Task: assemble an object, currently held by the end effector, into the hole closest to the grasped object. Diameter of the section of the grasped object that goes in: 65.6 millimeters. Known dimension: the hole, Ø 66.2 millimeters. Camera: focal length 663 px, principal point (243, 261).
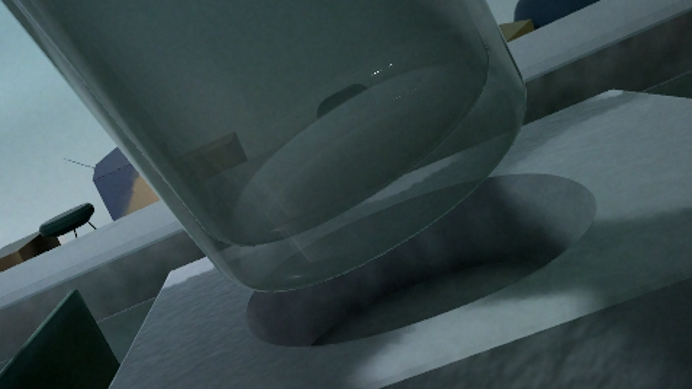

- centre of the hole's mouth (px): (403, 249)
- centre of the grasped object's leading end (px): (362, 179)
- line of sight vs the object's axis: 67°
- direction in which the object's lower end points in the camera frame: [0.57, 0.73, 0.39]
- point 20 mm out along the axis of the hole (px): (366, 153)
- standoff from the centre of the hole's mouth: 14 mm
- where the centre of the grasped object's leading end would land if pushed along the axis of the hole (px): (388, 244)

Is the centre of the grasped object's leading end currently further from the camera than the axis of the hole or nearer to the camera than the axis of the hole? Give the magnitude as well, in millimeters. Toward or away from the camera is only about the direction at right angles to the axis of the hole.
further, 6 mm

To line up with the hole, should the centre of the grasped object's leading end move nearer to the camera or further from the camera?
nearer

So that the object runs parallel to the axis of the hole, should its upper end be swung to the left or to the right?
right

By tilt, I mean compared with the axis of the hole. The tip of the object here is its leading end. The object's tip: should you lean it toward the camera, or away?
toward

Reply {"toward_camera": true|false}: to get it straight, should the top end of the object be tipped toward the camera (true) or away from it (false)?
{"toward_camera": false}
